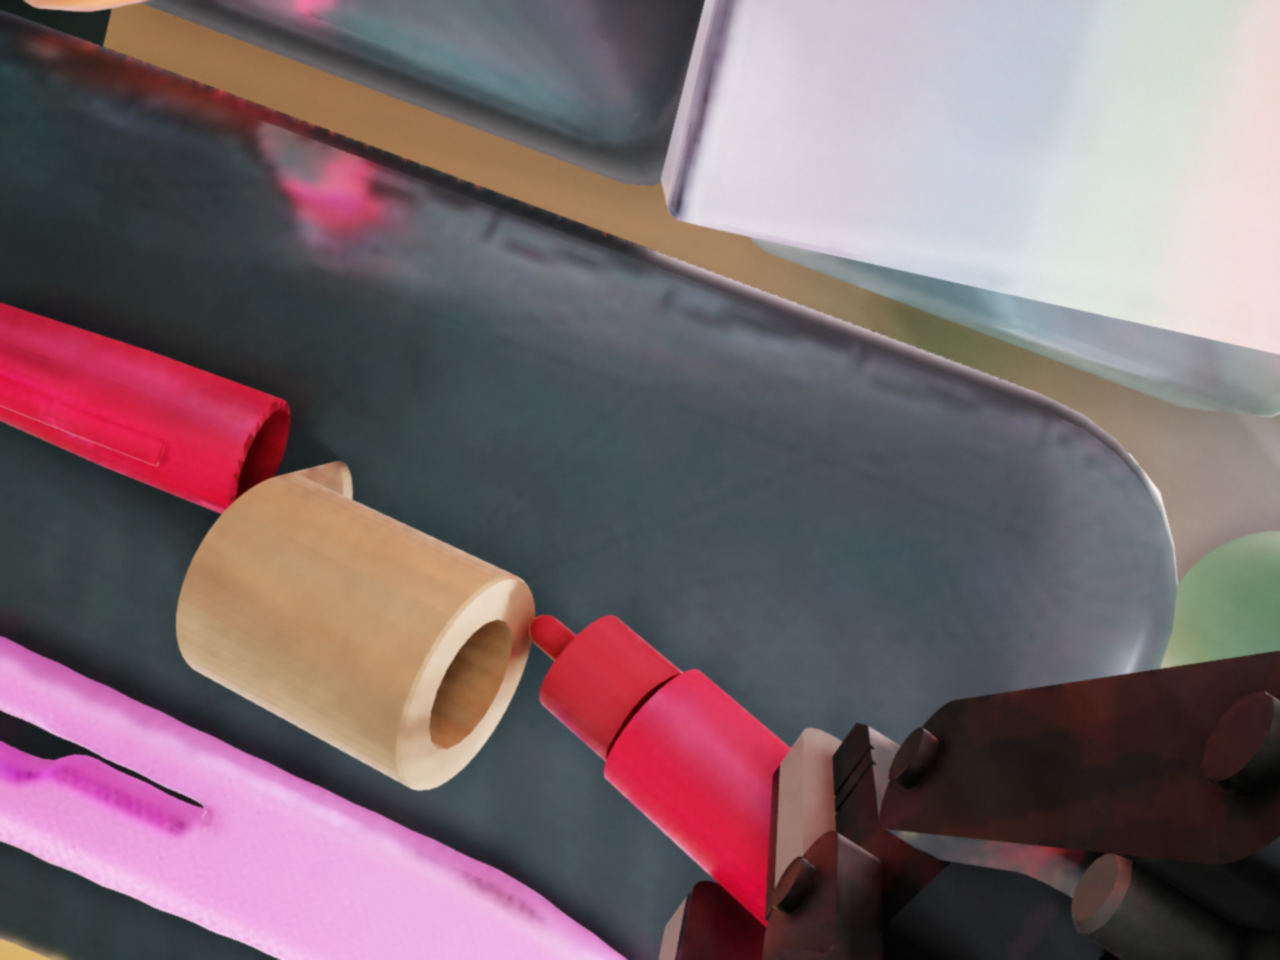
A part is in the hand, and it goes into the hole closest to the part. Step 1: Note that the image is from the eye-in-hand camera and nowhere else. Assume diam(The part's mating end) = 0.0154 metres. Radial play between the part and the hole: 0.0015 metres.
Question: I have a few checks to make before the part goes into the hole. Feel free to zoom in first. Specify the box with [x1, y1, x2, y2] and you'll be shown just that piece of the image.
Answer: [290, 320, 930, 960]
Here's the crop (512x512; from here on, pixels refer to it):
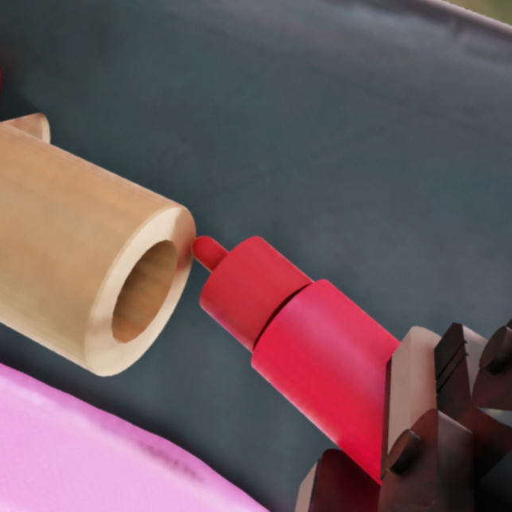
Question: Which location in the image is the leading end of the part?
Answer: [195, 240]
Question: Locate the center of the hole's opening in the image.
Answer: [145, 291]
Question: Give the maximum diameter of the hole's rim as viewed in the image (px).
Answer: 114 px
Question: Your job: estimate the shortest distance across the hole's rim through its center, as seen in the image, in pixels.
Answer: 44 px
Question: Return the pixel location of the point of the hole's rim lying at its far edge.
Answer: [165, 299]
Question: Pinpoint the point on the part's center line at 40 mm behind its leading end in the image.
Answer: [372, 397]
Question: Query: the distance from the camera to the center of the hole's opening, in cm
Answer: 18.3 cm
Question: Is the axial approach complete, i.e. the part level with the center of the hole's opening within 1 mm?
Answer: yes
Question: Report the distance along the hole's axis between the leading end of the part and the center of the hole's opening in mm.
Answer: 0.6 mm
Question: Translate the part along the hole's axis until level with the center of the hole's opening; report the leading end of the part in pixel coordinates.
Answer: [192, 239]
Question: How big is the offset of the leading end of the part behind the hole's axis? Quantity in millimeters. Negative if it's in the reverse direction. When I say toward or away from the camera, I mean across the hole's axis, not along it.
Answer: 7.9
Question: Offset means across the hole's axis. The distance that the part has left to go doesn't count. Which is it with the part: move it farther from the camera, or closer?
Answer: Move it closer to the camera, 7.9 mm.
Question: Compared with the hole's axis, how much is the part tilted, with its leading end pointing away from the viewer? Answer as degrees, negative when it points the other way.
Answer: 1
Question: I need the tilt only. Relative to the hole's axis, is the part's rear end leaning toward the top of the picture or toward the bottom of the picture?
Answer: down
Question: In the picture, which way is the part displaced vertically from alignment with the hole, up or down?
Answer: Up
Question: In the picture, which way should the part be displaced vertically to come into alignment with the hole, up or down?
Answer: Down
